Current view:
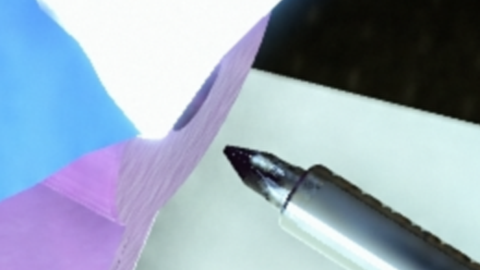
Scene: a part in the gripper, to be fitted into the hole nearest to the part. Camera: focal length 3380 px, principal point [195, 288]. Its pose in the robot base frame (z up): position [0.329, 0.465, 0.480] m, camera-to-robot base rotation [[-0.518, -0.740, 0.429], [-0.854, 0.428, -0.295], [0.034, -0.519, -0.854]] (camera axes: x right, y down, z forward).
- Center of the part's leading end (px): [225, 148]
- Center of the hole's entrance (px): [198, 82]
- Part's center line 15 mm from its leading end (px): [324, 210]
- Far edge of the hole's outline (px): [211, 89]
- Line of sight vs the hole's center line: 74°
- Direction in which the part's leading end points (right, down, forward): [-0.82, -0.53, 0.22]
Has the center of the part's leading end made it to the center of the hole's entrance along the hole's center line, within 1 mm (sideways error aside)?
No
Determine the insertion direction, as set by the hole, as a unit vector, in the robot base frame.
[0.88, 0.47, 0.00]
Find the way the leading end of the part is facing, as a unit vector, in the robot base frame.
[0.91, 0.41, 0.06]
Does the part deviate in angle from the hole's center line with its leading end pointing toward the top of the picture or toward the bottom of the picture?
Up
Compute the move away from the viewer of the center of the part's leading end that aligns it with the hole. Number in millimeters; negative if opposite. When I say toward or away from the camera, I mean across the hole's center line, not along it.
-3.5
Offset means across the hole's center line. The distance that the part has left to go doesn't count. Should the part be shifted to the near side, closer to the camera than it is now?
Yes
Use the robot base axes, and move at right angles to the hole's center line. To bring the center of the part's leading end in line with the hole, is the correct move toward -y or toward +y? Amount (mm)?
2.8 mm -y
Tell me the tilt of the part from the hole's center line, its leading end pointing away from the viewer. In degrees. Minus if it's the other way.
-1
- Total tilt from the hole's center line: 5°
